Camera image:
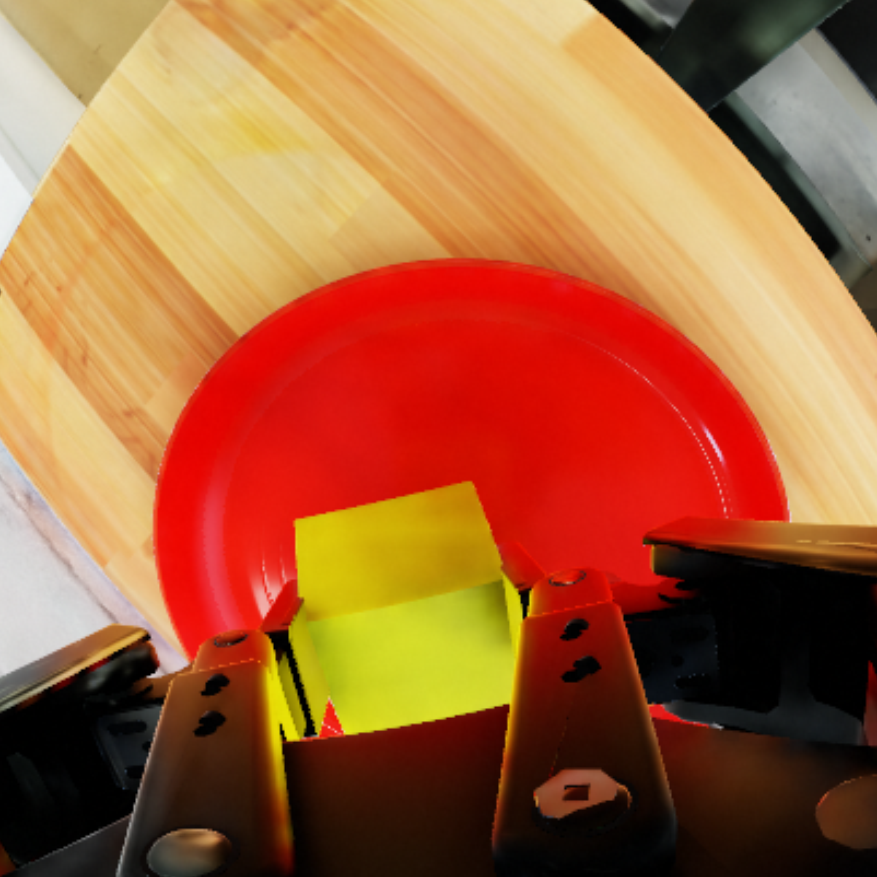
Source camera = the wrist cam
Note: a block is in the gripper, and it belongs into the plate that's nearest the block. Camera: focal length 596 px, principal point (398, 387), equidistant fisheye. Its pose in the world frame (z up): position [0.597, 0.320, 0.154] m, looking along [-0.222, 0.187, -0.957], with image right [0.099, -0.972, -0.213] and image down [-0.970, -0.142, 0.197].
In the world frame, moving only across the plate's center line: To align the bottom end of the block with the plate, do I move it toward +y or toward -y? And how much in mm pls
14 mm -y
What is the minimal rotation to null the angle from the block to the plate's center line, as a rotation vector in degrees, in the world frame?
[-18, 2, 0]
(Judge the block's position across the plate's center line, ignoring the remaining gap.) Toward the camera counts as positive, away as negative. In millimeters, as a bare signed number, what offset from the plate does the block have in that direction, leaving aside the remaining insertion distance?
17
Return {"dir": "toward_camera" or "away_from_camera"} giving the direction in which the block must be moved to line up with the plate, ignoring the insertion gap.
{"dir": "away_from_camera"}
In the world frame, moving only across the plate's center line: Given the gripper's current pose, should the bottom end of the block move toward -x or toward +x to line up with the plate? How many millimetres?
19 mm -x
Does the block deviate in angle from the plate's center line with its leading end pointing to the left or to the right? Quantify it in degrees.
18° left
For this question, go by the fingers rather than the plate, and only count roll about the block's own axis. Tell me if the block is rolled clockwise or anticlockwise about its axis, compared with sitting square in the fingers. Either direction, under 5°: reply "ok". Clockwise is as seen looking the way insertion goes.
ok
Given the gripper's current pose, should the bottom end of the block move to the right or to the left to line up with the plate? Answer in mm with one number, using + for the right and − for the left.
16
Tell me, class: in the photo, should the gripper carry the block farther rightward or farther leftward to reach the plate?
It should carry it farther rightward.
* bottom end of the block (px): (400, 572)
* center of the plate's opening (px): (454, 618)
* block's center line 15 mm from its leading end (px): (407, 610)
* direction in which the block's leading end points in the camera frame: [-0.09, -0.27, 0.96]
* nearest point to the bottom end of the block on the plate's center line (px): (447, 647)
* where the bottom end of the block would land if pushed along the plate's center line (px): (412, 547)
